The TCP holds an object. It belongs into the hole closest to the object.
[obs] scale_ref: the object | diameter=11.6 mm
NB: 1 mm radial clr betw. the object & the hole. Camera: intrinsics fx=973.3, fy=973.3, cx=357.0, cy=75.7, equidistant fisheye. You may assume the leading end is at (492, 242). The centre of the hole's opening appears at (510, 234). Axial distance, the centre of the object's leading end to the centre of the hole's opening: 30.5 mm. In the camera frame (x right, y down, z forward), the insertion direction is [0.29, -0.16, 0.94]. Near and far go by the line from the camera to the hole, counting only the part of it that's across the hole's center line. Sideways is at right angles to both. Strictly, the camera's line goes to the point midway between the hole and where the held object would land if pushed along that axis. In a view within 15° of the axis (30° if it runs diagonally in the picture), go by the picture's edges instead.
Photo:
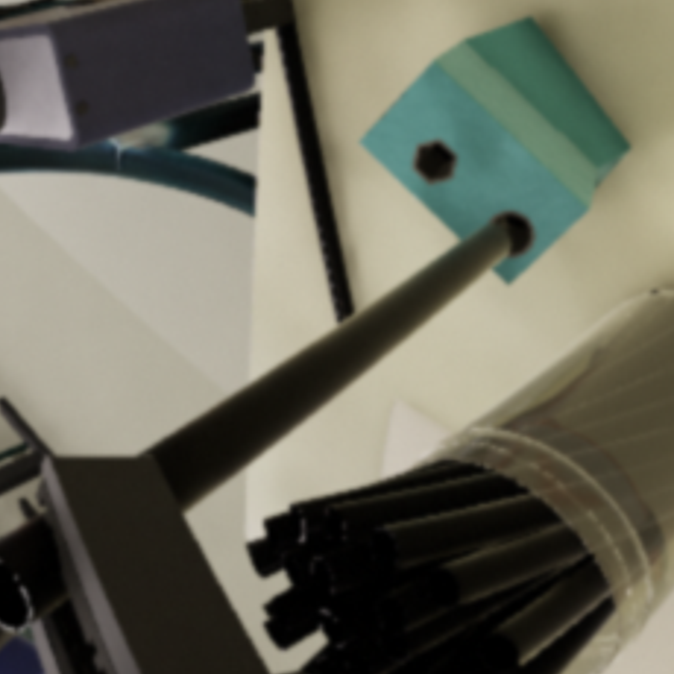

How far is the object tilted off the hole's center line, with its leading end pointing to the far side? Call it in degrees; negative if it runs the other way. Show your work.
Leading end at (492, 242)
50 mm back along its center line: (431, 289)
If it were straight, that would be at (460, 307)
The difference has a component of 2.6 px to the near side
At about 3.64 px/mm, that's 2.6 / 3.64 = 0.7 mm
Its back end leans asin(0.7 / 50) = 1° that way, so its leading end points to the far side
=> 1
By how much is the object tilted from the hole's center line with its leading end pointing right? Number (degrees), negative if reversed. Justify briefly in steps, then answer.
Leading end at (492, 242)
50 mm back along its center line: (431, 289)
If it were straight, that would be at (460, 307)
The difference has a component of 33.6 px left
At about 4.02 px/mm, that's 33.6 / 4.02 = 8.4 mm
Its back end leans asin(8.4 / 50) = 10° that way, so its leading end points right
=> 10
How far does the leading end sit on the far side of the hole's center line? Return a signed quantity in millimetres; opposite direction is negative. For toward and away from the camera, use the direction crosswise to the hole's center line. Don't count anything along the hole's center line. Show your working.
Leading end at (492, 242), hole at (510, 234)
Gap along the axis ≈ 30.5 mm
Pushed straight in, it lands at (507, 212)
Its miss has a component of 18.7 px to the near side
Scale that way ≈ 2.9 px/mm
Offset = 18.7 / 2.9 = 6.4 mm
=> -6.4
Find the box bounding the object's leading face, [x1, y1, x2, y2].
[474, 223, 511, 261]
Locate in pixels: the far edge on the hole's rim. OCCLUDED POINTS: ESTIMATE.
(502, 252)
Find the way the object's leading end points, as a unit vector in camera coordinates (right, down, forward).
[0.43, -0.08, 0.90]
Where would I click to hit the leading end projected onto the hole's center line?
(496, 266)
